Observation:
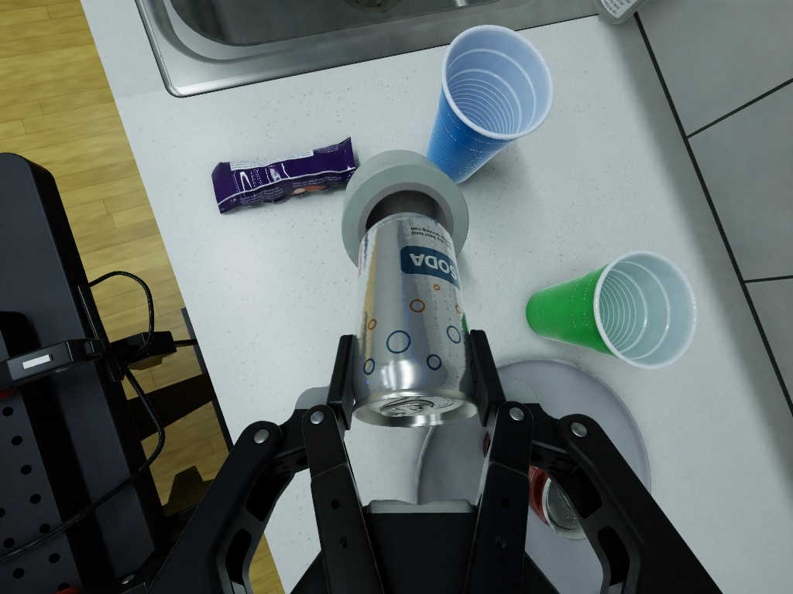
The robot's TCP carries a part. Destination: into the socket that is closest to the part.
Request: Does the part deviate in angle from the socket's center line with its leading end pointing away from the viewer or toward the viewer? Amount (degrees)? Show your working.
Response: If it were straight, the part would be seen about 26° from end-on
It's seen about 45° from end-on
Its rear end leans 45 - 26 = 19° away from the viewer, so its leading end points toward the viewer
Answer: Toward, 19 degrees
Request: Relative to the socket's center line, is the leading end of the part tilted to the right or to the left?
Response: Right
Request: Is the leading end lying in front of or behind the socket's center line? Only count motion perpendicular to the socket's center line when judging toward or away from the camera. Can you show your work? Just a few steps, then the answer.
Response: Leading end at x=405, y=240, socket at x=406, y=232
Gap along the axis ≈ 30.3 mm
Pushed straight in, it lands at x=399, y=222
Its miss has a component of 10.9 px toward the viewer
Scale that way ≈ 1.3 px/mm
Offset = 10.9 / 1.3 = 8.4 mm
Answer: In front
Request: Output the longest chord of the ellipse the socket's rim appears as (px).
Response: 83 px
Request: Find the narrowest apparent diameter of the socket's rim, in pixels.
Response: 76 px
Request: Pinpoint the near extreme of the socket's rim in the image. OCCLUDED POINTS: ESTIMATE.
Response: x=392, y=192
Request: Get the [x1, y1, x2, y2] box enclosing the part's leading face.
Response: [368, 211, 442, 264]
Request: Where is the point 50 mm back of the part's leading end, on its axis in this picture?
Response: x=409, y=307
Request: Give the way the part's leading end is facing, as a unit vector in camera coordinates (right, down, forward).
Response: [-0.02, -0.82, 0.57]
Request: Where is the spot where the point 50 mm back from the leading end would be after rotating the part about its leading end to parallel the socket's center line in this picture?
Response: x=419, y=282
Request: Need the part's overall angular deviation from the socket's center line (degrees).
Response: 21 degrees
